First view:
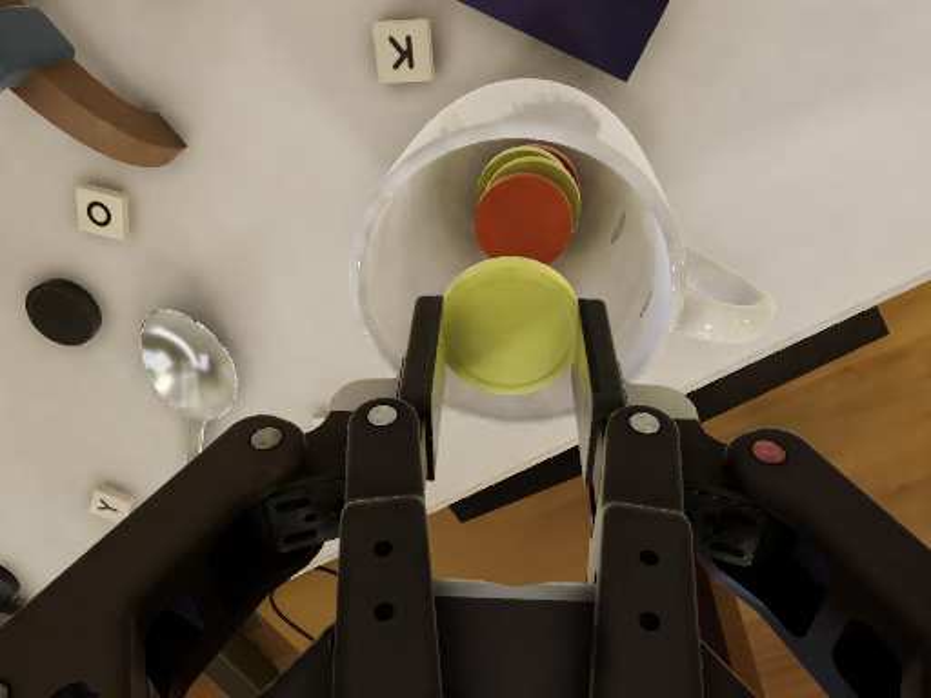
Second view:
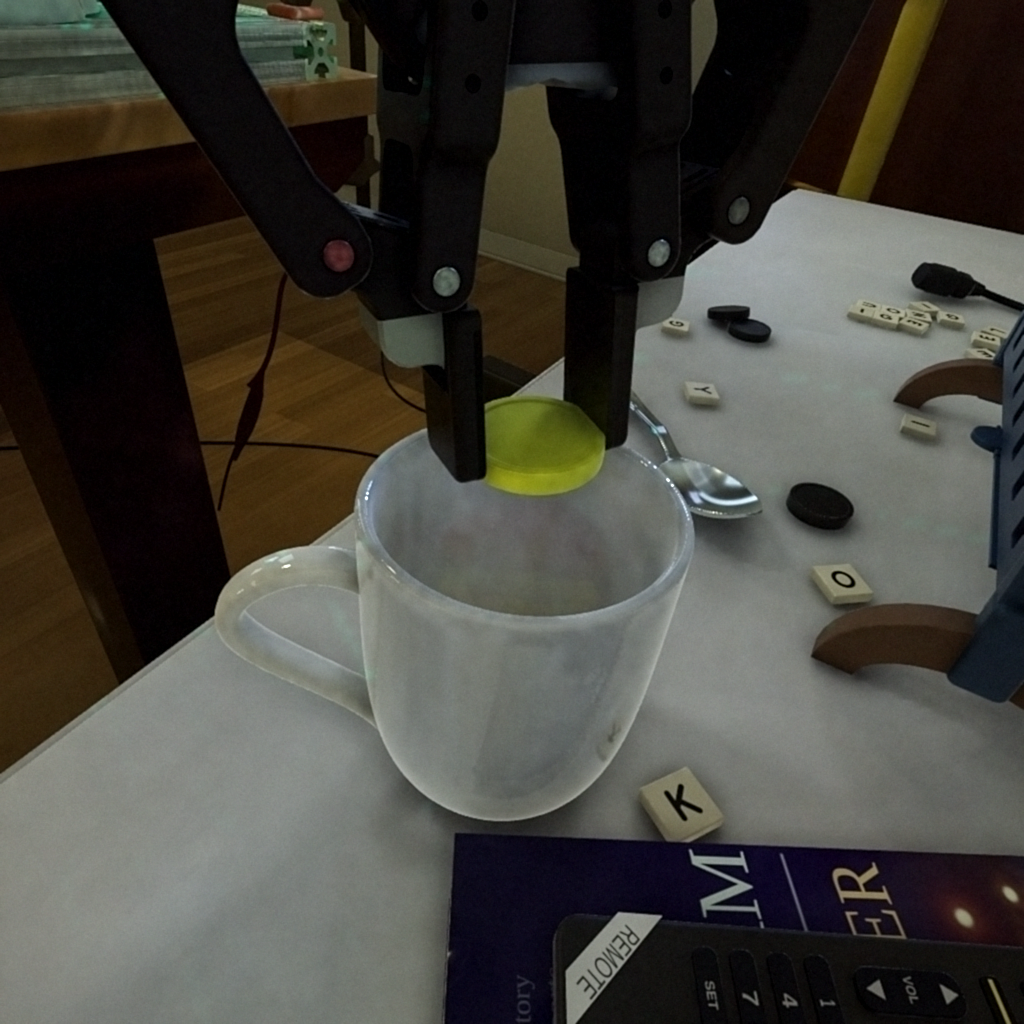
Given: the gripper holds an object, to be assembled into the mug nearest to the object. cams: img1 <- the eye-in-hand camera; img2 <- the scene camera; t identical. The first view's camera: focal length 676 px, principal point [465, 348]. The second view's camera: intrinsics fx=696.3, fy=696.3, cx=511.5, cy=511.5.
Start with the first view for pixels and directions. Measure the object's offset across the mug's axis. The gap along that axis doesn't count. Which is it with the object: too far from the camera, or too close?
Too far from the camera, 0.7 mm.

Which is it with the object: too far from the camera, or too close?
Too far from the camera, 0.7 mm.

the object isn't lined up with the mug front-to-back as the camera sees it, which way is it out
back, away from the camera

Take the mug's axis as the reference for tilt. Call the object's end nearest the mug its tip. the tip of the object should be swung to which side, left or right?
right

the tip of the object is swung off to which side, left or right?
left
